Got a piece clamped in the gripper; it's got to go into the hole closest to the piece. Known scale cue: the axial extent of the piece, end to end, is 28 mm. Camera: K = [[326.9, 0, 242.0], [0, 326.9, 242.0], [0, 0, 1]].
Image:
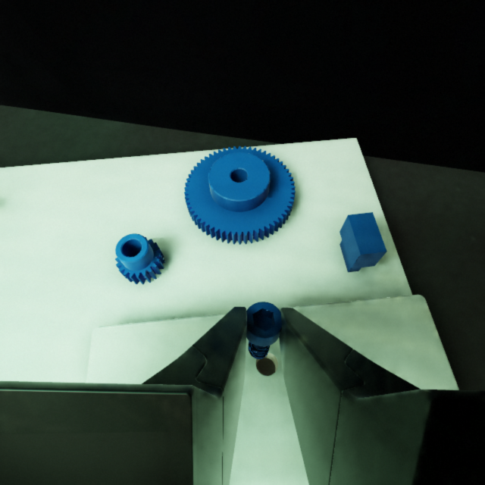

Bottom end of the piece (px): [258, 348]
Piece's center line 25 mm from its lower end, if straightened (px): [260, 334]
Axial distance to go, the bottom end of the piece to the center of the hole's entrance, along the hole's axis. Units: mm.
Can't tell exactly from nearly end-on: roughly 7 to 23 mm. A look from the side would settle it.
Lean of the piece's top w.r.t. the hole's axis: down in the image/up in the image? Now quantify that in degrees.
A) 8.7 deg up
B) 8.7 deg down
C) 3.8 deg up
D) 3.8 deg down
A
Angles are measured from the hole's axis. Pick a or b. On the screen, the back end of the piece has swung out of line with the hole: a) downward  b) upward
b
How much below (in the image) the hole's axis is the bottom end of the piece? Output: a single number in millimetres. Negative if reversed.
-4.1
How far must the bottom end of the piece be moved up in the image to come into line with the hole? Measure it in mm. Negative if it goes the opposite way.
-4.1
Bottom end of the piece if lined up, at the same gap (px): [268, 359]
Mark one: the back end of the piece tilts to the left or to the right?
right
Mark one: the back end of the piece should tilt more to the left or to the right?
left
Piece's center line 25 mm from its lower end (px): [263, 323]
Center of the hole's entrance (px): [267, 363]
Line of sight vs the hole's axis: 8.1 deg
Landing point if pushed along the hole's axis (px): [257, 353]
